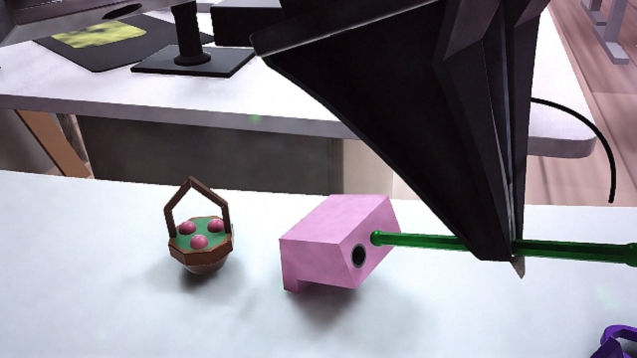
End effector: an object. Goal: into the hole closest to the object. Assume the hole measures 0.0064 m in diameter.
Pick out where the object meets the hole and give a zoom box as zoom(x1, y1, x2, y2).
zoom(340, 150, 460, 270)
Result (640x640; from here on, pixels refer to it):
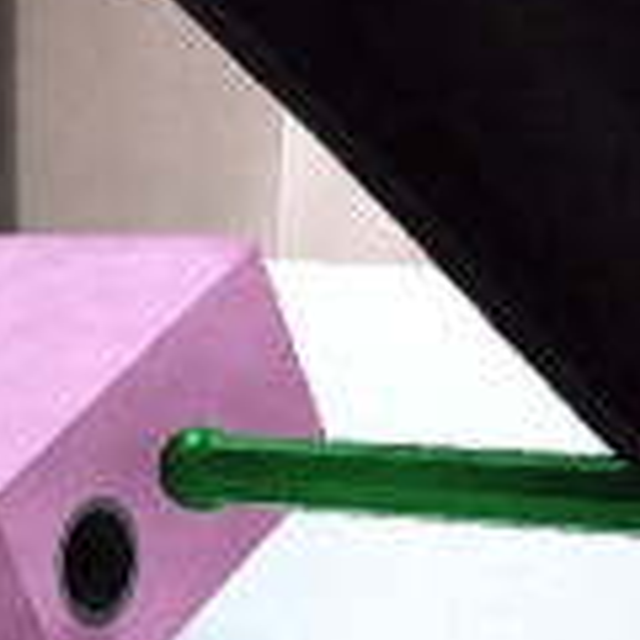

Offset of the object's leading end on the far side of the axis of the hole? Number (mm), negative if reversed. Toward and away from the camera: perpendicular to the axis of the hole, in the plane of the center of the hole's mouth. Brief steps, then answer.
Leading end at [167, 466], hole at [98, 561]
Gap along the axis ≈ 3.6 mm
Pushed straight in, it lands at [121, 463]
Its miss has a component of 15.3 px farther from the camera
Scale that way ≈ 10.4 px/mm
Offset = 15.3 / 10.4 = 1.5 mm
Answer: 1.5
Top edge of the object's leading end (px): [170, 427]
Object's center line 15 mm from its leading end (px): [371, 479]
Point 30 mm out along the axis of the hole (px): [530, 607]
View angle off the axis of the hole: 50°
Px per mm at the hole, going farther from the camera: 10.5
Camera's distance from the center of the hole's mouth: 17.1 cm
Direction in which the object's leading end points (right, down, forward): [-0.70, 0.03, 0.72]
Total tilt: 2°
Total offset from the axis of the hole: 6.3 mm
